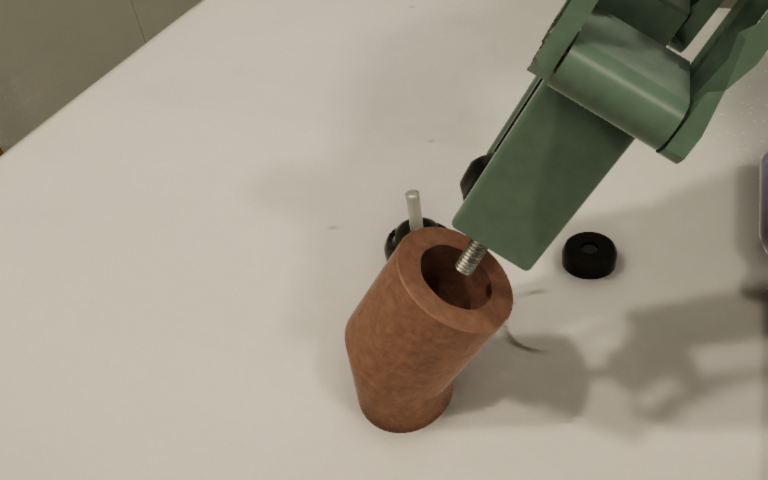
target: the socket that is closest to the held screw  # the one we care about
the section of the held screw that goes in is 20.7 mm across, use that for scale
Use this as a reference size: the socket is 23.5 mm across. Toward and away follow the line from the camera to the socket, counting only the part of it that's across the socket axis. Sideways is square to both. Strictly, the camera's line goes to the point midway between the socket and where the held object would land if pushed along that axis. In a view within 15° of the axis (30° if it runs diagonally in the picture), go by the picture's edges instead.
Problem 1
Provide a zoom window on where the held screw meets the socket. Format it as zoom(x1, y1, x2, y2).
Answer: zoom(390, 200, 510, 320)
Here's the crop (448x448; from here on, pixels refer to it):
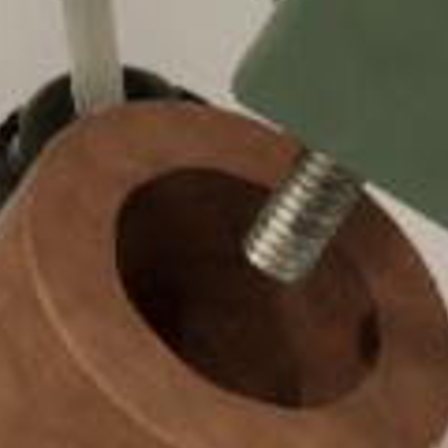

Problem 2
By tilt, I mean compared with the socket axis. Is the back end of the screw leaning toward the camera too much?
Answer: No

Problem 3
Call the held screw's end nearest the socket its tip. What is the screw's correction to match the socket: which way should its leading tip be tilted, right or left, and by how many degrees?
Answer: Left, 5 degrees

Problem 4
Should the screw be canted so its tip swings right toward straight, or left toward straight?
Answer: Left

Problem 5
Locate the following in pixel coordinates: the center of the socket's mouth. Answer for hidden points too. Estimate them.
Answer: (248, 285)

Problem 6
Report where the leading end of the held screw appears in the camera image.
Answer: (276, 255)

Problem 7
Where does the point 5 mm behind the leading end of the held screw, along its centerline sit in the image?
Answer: (305, 209)

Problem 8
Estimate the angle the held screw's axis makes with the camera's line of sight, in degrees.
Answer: 56°

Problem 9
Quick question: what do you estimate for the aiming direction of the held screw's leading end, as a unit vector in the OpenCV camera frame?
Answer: [-0.39, 0.72, 0.58]

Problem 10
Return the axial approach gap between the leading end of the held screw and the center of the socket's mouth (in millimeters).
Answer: 4.1 mm

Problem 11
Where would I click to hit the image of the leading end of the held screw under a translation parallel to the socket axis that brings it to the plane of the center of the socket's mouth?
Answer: (252, 286)

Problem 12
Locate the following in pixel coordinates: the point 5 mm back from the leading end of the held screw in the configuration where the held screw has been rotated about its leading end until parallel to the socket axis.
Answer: (307, 215)
